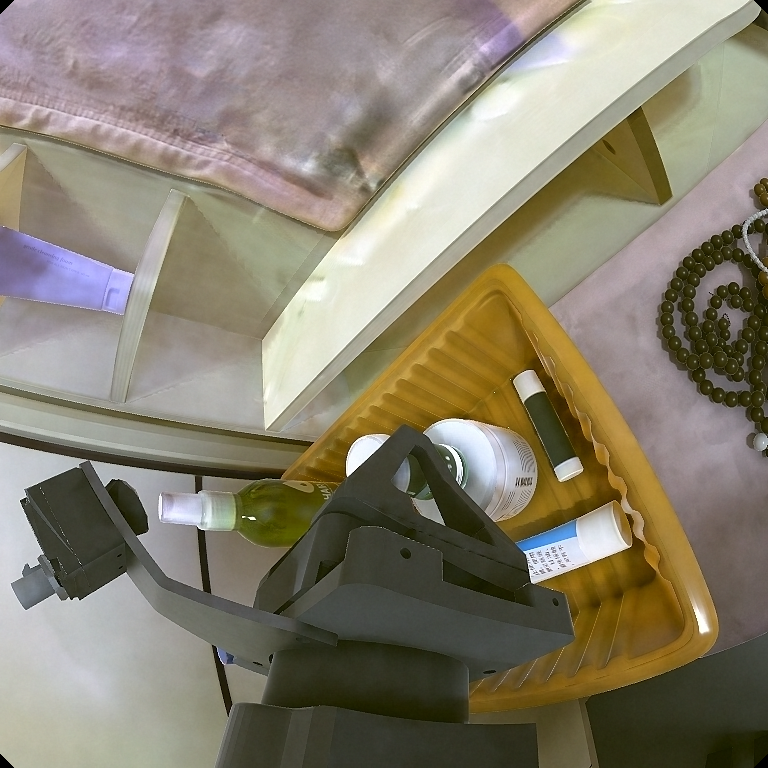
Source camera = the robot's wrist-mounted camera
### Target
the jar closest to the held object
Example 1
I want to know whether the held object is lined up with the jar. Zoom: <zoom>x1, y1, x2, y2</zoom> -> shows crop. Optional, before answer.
<zoom>340, 400, 480, 540</zoom>
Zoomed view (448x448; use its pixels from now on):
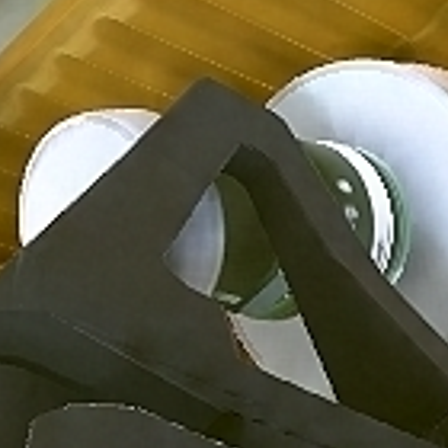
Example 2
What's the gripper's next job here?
Swing the held object's rear end 7.7 deg up in the image and 2.6 deg away from the camera, pivoting on its leading end. Move the held object 1.6 mm away from the camera. Then guide it straight on.
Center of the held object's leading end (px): (140, 222)
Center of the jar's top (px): (223, 227)
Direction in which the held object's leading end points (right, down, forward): [0.72, 0.07, 0.69]
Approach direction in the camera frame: [0.75, 0.20, 0.63]
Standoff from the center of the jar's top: 18.1 mm
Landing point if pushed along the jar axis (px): (230, 228)
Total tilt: 8.1 deg
